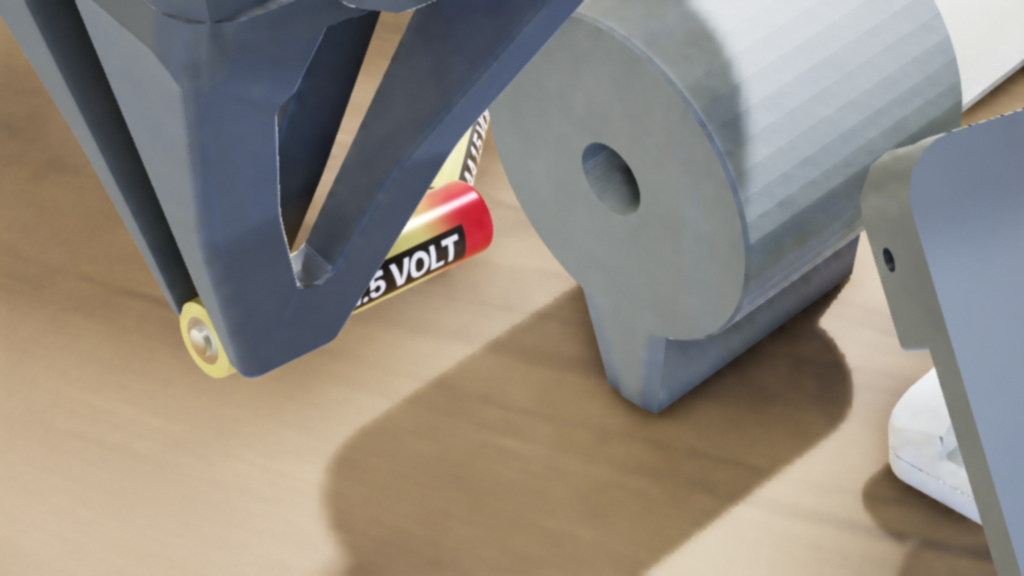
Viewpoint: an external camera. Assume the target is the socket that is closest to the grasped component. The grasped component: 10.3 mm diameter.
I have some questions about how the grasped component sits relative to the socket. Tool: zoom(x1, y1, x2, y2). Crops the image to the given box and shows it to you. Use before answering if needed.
zoom(350, 10, 730, 390)
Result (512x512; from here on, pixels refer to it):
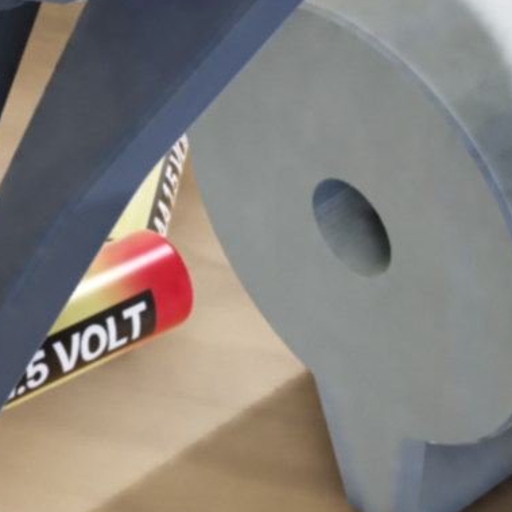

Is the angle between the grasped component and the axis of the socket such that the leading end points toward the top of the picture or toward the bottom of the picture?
down

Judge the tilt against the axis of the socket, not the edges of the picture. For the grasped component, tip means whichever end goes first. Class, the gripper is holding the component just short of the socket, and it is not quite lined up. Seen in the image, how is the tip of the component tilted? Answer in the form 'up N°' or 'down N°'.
down 6°

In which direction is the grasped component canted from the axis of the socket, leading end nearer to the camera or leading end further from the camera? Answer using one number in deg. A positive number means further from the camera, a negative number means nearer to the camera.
5

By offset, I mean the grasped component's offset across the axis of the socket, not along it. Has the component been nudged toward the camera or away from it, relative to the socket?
Toward it

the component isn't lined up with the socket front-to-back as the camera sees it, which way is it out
forward, toward the camera
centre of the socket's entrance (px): [351, 228]
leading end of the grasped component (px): [161, 276]
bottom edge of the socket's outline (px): [381, 275]
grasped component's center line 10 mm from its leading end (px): [83, 313]
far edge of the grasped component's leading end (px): [136, 291]
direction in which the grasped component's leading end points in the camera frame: [0.74, -0.37, 0.56]
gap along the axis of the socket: 24.8 mm
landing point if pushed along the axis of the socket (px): [342, 162]
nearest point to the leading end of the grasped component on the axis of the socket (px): [173, 343]
